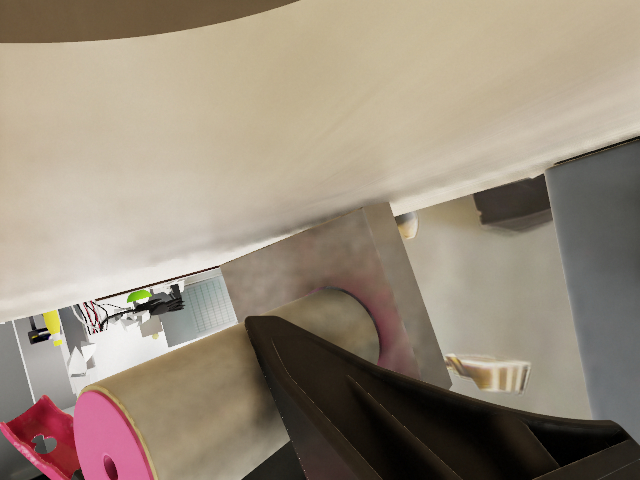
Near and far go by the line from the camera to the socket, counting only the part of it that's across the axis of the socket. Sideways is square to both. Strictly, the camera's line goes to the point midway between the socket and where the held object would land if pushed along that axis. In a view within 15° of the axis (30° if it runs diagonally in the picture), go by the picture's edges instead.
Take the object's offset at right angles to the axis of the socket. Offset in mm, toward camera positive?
2 mm

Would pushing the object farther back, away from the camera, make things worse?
No

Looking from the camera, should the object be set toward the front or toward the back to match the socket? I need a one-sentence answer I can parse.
It should be set toward the back.

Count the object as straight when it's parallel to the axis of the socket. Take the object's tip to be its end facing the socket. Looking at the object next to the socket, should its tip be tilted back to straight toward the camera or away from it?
Its tip should be tilted back away from the camera.

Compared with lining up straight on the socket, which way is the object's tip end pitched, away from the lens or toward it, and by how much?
Toward the lens, 2°
